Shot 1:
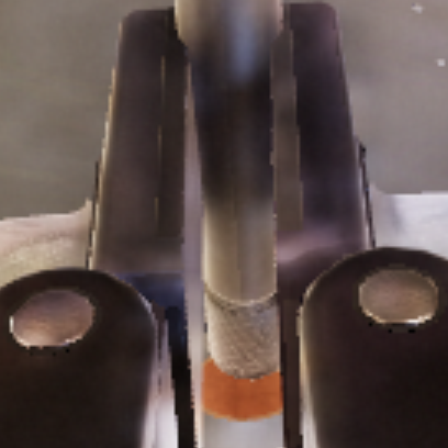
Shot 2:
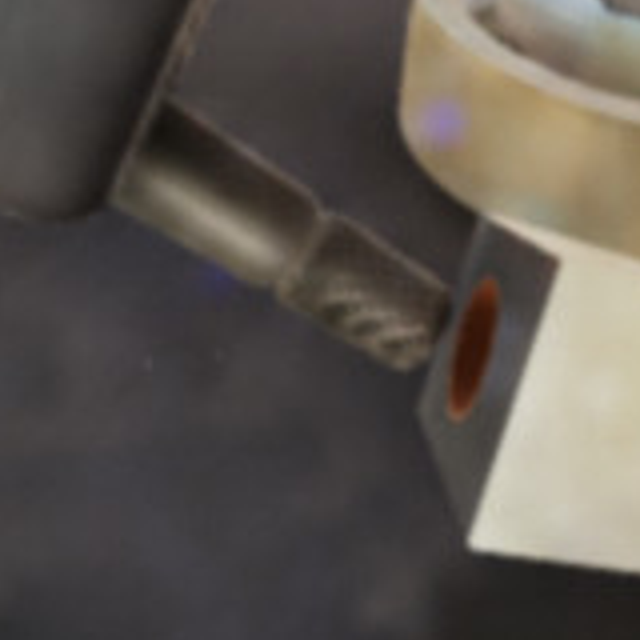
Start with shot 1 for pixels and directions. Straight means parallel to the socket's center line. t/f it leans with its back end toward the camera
true
